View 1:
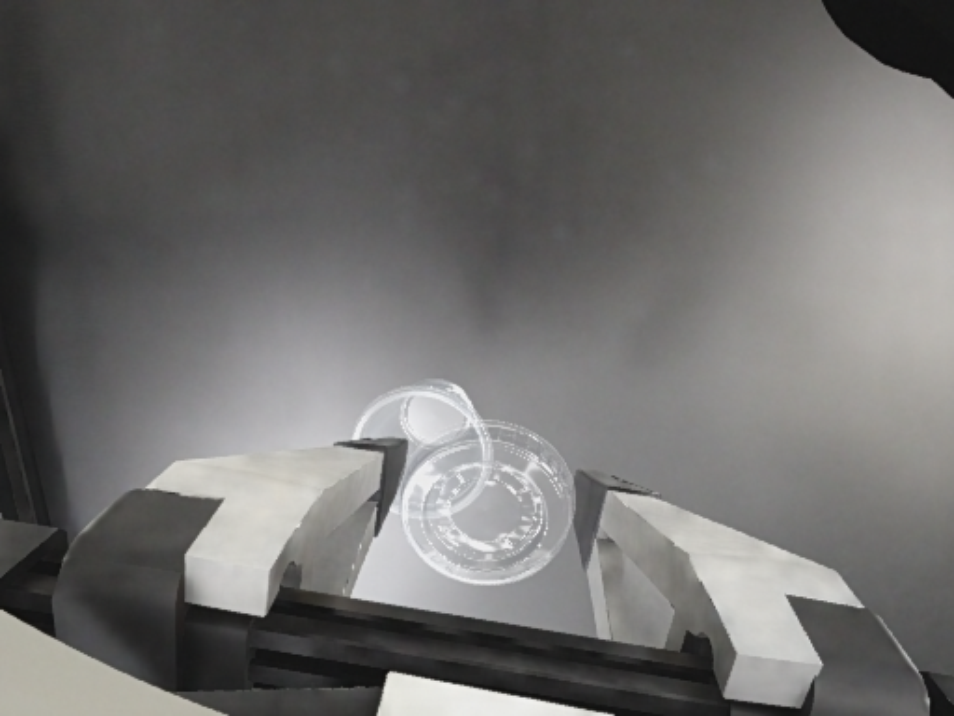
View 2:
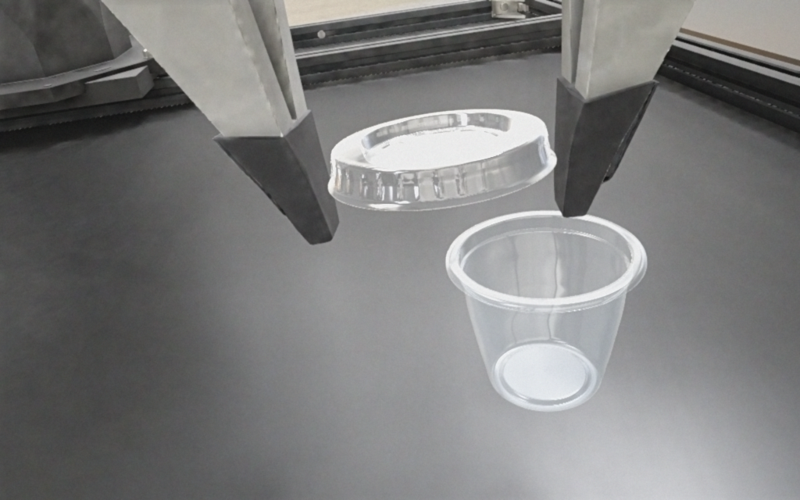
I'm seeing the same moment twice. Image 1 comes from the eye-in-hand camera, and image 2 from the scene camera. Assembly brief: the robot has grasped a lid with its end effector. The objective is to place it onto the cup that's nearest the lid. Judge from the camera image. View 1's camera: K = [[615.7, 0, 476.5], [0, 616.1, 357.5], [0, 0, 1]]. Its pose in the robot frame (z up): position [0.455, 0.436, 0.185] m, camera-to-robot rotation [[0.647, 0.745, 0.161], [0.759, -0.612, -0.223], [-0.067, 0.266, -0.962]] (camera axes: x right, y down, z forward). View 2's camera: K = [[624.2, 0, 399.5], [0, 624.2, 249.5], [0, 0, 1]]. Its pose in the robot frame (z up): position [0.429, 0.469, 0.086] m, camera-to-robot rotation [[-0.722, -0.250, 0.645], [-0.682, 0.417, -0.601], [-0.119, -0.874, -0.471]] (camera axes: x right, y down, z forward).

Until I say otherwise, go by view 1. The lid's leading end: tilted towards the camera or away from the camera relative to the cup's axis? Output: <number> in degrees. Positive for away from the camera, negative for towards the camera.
-4.2
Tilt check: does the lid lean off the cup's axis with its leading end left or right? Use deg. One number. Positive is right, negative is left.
-1.6
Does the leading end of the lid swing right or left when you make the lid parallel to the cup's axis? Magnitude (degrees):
right, 1.6°
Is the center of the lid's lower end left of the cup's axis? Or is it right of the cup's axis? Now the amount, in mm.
right, 20.8 mm
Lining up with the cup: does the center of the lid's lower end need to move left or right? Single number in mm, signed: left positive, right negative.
20.8
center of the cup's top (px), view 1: x=420, y=456
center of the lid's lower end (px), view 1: x=485, y=501
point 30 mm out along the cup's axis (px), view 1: x=401, y=505
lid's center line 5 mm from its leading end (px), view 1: x=484, y=511
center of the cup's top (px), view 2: x=542, y=251
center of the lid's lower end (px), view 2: x=440, y=168
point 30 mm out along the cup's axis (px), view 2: x=540, y=120
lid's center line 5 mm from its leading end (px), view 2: x=437, y=145
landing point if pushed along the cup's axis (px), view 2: x=449, y=261
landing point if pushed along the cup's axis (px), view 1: x=489, y=464
